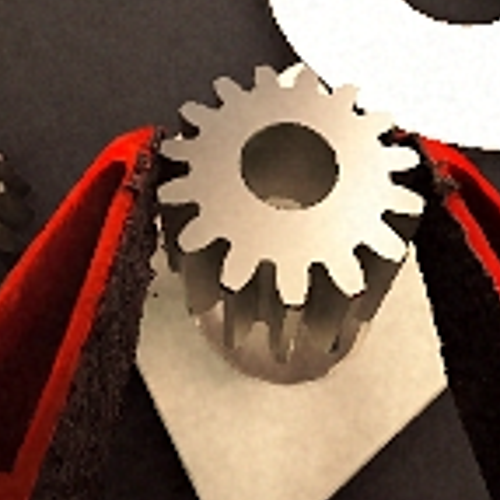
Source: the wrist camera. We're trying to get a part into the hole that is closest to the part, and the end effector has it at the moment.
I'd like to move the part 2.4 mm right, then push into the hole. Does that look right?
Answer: Not yet. Tilt the part's top 12 degrees down in the image, pivoting on its lower end. Then make that move, and guide it straight in.
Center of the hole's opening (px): [282, 268]
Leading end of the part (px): [279, 235]
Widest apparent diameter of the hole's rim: 212 px
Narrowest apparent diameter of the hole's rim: 192 px
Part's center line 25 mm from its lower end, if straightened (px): [288, 195]
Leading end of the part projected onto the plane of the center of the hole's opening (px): [272, 264]
